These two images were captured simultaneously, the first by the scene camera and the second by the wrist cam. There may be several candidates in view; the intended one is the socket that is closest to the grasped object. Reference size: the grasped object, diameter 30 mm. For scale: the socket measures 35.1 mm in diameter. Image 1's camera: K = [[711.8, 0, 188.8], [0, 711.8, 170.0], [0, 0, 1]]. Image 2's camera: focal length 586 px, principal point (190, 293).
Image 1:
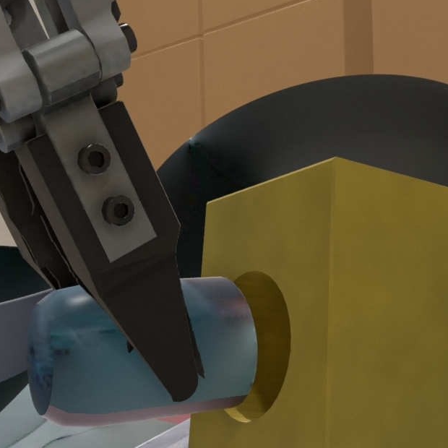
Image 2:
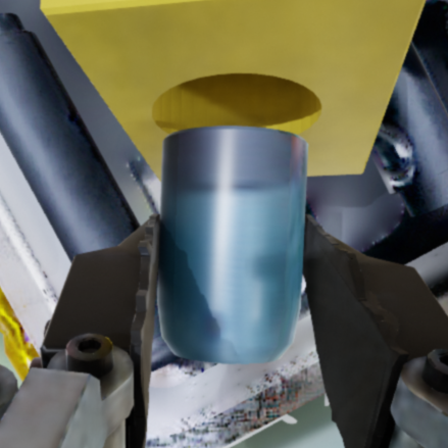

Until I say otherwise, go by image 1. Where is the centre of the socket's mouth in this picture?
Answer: (246, 344)
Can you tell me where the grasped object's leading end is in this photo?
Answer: (225, 340)
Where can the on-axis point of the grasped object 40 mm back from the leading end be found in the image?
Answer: (59, 357)
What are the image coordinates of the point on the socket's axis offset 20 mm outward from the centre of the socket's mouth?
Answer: (172, 335)
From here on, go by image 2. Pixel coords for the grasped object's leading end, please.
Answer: (234, 141)
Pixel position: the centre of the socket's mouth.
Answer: (235, 115)
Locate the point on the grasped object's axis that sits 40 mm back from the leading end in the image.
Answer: (227, 333)
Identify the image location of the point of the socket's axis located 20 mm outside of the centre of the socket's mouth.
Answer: (235, 208)
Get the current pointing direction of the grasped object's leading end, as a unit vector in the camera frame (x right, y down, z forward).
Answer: [0.04, -1.00, -0.06]
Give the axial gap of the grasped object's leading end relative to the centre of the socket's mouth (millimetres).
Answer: 5.8 mm
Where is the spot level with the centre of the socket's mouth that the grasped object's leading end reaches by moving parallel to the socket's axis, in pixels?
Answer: (234, 114)
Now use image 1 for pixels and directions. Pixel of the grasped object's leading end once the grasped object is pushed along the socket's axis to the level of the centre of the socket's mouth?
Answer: (246, 343)
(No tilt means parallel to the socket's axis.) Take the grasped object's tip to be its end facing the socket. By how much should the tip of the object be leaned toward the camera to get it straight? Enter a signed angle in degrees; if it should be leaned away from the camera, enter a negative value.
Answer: -2.5°
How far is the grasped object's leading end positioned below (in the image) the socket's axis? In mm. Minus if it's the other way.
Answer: -0.2
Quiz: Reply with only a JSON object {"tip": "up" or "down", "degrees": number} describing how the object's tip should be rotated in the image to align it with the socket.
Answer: {"tip": "down", "degrees": 10.5}
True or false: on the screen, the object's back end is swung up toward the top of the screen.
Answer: False
